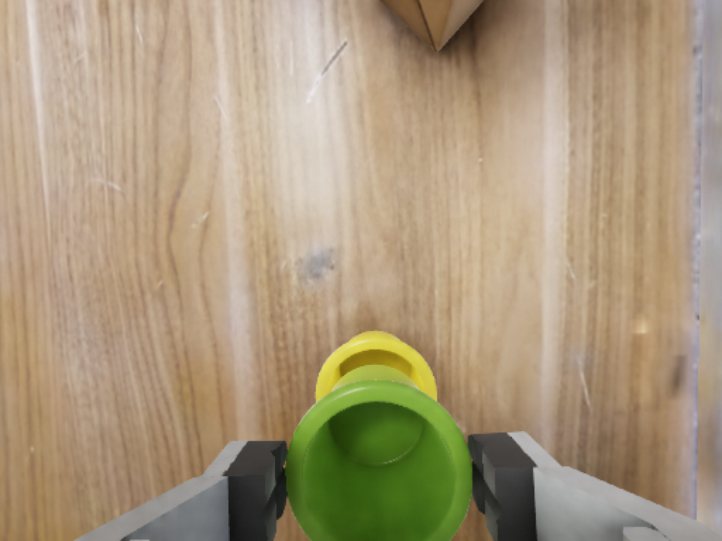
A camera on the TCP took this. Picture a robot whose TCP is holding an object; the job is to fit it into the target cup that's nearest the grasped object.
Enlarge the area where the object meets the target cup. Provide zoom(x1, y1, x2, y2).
zoom(260, 261, 540, 541)
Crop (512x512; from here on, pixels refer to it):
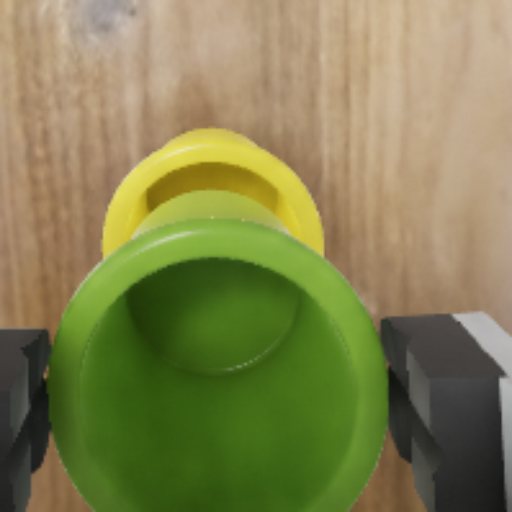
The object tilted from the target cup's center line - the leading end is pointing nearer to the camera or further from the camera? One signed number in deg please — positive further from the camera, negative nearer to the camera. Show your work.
If it were straight, the object would be seen about 29° from end-on
It's seen about 25° from end-on
Its back end leans 29 - 25 = 4° nearer to the camera, so its leading end points further from the camera
So: 4
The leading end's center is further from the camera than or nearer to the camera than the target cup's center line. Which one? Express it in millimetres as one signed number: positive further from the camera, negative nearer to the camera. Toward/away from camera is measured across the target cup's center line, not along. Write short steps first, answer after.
Leading end at (212, 280), target cup at (212, 251)
Gap along the axis ≈ 17.0 mm
Pushed straight in, it lands at (211, 243)
Its miss has a component of 8.4 px nearer to the camera
Scale that way ≈ 3.96 px/mm
Offset = 8.4 / 3.96 = 2.1 mm
So: -2.1
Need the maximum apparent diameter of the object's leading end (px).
185 px
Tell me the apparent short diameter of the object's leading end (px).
181 px
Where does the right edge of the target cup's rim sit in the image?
(304, 251)
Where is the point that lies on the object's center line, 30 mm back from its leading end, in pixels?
(215, 371)
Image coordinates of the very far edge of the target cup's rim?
(214, 339)
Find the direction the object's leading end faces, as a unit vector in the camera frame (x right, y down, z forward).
[0.03, 0.01, 1.00]
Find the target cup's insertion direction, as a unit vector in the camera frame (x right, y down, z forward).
[0.04, -0.06, 1.00]
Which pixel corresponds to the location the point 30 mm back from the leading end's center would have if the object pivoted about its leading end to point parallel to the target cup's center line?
(213, 384)
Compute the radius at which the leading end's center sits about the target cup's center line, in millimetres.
2.1 mm
